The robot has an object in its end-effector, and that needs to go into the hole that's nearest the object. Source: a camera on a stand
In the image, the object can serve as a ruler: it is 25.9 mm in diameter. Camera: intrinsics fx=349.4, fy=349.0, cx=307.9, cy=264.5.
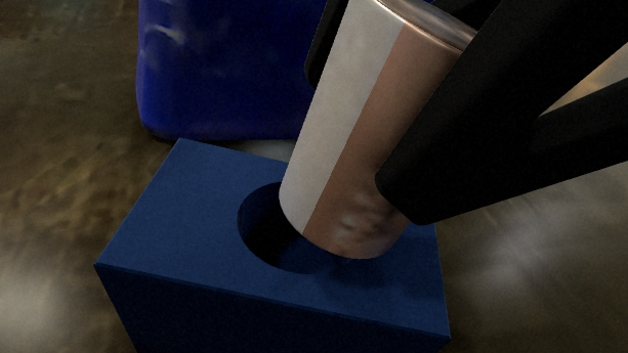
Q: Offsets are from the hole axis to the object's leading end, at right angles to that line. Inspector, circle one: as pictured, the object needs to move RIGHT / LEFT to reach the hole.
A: Left
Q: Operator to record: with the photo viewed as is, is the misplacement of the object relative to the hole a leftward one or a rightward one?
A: Rightward
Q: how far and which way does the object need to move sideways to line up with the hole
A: 7.2 mm left
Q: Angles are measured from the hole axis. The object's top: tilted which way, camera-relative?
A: Away from the camera.
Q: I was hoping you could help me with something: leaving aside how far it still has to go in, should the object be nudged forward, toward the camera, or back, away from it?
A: back
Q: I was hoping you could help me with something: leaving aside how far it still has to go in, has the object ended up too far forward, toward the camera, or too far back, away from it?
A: forward
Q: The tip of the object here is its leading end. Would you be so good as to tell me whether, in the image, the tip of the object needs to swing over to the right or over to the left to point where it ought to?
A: It needs to swing 9° over to the right.
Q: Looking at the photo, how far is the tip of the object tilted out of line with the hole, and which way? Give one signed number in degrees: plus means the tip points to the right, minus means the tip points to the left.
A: -9°
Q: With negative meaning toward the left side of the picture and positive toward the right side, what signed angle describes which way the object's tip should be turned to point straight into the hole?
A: +9°
